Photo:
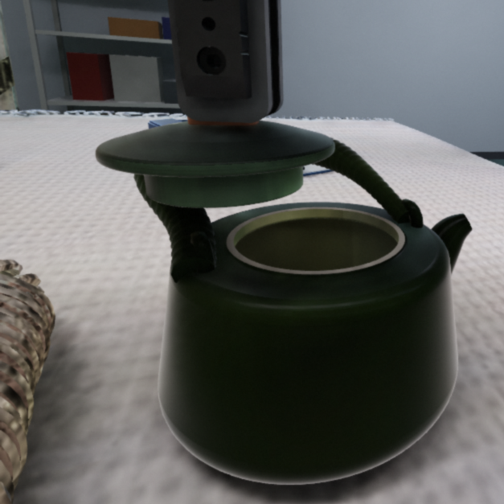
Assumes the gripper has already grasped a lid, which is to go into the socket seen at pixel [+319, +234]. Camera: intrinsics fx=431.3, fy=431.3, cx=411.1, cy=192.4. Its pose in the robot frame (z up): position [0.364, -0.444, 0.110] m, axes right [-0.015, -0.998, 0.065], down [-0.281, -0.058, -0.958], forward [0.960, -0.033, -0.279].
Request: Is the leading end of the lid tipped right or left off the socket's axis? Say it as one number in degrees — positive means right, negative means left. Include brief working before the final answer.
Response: Leading end at (229, 185)
10 mm back along its center line: (227, 152)
If it were straight, that would be at (228, 152)
The difference has a component of 1.1 px left
At about 3.76 px/mm, that's 1.1 / 3.76 = 0.3 mm
Its top leans asin(0.3 / 10) = 2° that way, so its leading end points right
Final answer: 2
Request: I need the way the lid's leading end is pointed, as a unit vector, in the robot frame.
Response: [0.00, -0.03, -1.00]
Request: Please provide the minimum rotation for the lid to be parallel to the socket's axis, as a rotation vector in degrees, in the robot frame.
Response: [2, 0, 0]
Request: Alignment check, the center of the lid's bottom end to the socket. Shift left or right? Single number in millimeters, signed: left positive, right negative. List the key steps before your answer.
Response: Leading end at (229, 185), socket at (319, 234)
Gap along the axis ≈ 17.7 mm
Pushed straight in, it lands at (232, 241)
Its miss has a component of 86.7 px left
Scale that way ≈ 3.3 px/mm
Offset = 86.7 / 3.3 = 26.3 mm
Final answer: -26.3
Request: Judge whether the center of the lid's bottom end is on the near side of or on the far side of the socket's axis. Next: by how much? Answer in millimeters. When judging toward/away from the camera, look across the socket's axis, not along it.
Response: 2.6 mm to the near side
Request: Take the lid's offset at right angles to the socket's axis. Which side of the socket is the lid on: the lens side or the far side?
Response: the lens side
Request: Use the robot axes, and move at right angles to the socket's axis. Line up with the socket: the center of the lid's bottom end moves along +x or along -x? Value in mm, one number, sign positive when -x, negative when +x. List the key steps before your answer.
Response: Move right ≈ 26.2 mm, along [0.28, -0.96, 0.00]
Move to the far side ≈ 2.6 mm, along [0.96, 0.28, 0.00]
x: 26.2 × 0.28 + 2.6 × 0.96 = 9.8 mm
Final answer: -9.8
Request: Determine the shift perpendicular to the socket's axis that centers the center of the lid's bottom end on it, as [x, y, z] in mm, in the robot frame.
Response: [9.8, -24.5, 0.0]
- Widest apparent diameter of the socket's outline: 165 px
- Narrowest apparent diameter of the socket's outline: 61 px
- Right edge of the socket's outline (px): (396, 230)
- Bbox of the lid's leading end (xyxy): [146, 169, 303, 208]
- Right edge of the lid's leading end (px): (303, 182)
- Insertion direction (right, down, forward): [-0.07, 0.96, 0.28]
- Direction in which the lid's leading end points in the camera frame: [-0.04, 0.96, 0.28]
